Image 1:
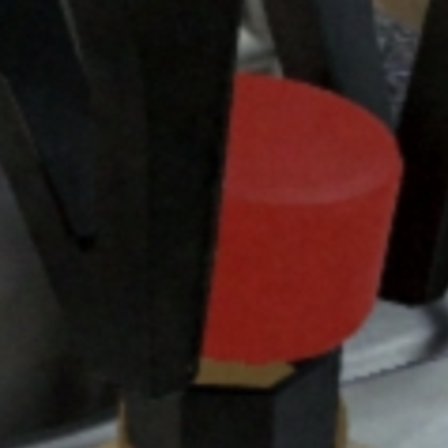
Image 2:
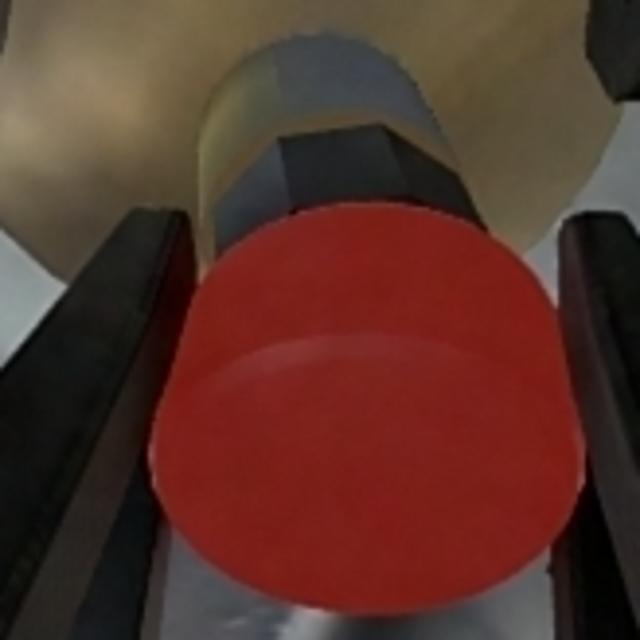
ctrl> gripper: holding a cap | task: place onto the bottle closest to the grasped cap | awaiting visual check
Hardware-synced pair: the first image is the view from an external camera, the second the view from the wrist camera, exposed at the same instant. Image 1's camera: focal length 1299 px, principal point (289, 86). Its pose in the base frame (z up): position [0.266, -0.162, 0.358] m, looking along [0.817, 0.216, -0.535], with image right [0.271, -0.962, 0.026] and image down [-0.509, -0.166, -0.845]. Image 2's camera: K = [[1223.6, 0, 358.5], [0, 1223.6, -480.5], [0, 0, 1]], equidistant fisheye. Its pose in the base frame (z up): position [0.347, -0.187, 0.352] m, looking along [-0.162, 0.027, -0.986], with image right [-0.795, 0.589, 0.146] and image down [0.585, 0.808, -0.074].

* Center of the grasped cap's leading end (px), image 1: (234, 284)
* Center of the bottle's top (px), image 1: (233, 315)
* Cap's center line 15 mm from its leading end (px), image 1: (251, 168)
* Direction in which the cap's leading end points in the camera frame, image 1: [-0.14, 0.90, 0.40]
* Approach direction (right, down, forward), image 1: [-0.03, 0.84, 0.53]
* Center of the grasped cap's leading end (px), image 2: (372, 343)
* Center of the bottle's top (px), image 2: (365, 316)
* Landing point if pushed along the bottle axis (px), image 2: (364, 316)
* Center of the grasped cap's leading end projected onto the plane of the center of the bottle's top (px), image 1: (234, 314)
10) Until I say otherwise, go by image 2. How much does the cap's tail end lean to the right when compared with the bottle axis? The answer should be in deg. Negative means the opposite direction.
-11
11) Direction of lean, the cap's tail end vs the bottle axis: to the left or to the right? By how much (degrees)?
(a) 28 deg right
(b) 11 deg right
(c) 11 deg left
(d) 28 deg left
c
